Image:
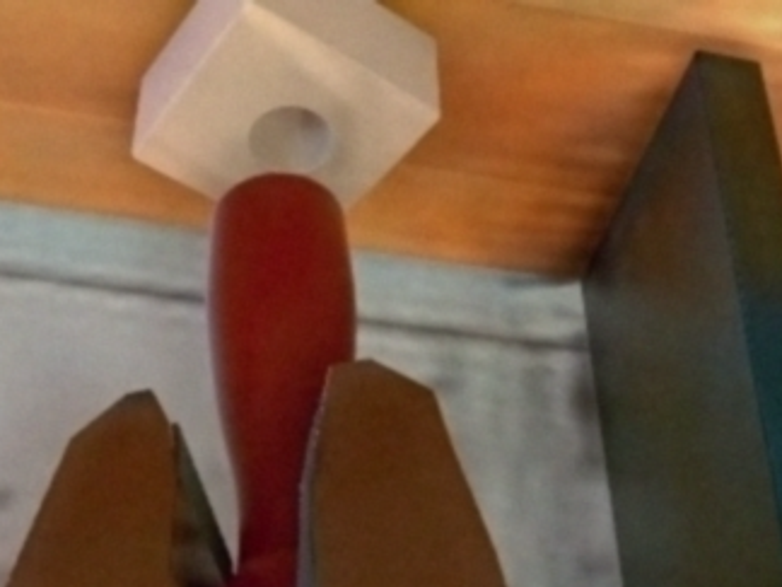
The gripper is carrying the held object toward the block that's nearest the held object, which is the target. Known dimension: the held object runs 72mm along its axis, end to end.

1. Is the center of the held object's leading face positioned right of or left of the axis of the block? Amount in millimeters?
0.1 mm left

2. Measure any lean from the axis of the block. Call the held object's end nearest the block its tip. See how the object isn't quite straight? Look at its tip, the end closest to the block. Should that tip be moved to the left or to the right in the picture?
Right

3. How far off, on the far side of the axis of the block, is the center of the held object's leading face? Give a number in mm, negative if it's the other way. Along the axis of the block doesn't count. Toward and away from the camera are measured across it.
+4.6

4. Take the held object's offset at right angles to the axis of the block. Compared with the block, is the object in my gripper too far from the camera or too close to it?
It's too far from the camera.

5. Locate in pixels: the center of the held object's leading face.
(278, 221)

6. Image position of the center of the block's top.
(282, 138)

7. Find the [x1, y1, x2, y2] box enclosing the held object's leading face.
[210, 169, 345, 269]

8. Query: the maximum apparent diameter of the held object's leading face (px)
134

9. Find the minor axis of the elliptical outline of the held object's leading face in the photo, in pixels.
99

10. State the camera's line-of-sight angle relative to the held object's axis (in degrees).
43

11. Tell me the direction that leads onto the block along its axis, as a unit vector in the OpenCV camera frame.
[0.03, -0.81, 0.59]

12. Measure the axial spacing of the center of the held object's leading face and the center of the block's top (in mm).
10.7

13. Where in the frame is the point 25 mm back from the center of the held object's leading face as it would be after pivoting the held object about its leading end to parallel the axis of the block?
(271, 370)

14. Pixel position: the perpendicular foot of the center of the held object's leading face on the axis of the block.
(280, 194)

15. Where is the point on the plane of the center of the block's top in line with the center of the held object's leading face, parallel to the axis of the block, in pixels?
(280, 165)
